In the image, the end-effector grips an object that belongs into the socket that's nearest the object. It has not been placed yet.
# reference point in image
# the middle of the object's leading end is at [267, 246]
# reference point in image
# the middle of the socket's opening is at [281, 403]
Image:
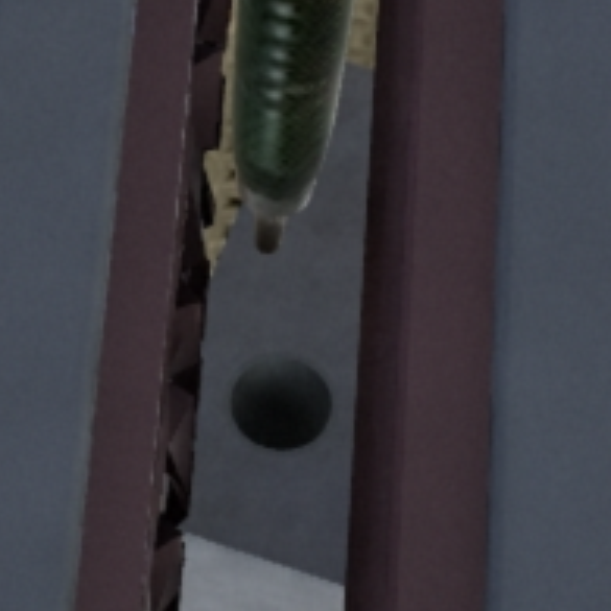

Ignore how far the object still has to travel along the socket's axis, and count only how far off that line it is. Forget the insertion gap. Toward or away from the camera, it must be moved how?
Away from the camera
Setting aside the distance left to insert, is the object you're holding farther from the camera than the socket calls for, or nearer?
Nearer
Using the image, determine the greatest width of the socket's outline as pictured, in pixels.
102 px
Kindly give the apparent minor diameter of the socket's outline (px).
92 px
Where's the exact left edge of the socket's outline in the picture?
[230, 399]
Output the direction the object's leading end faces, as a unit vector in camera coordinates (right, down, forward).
[-0.06, 0.57, 0.82]
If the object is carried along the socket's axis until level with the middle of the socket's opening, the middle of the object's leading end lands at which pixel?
[254, 457]
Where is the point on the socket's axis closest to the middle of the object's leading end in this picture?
[299, 186]
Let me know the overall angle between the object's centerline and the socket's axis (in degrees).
1 deg
